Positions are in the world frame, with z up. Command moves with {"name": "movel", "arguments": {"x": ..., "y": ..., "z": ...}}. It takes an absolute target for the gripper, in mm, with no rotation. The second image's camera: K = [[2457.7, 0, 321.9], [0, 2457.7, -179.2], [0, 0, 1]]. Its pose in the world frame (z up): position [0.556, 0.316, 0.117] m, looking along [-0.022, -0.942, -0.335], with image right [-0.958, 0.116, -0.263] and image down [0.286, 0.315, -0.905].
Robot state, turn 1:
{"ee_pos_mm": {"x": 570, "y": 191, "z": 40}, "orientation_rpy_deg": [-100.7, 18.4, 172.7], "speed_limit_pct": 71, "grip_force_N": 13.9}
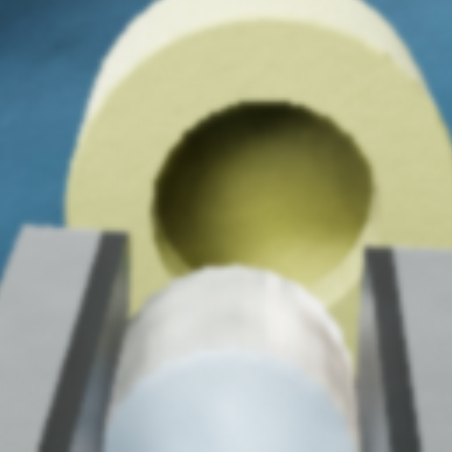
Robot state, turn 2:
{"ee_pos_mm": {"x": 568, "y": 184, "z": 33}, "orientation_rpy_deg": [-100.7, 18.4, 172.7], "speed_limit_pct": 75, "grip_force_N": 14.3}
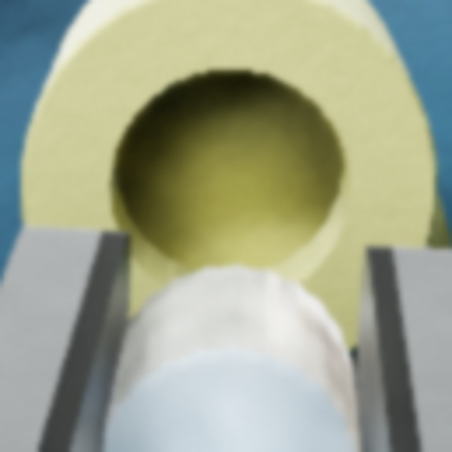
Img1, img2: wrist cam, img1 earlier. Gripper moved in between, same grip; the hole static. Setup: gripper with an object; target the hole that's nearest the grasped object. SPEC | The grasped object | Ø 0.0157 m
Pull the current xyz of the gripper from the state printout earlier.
{"x": 568, "y": 184, "z": 33}
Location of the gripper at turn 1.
{"x": 570, "y": 191, "z": 40}
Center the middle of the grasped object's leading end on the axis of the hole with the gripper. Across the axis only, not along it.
{"name": "movel", "arguments": {"x": 566, "y": 183, "z": 38}}
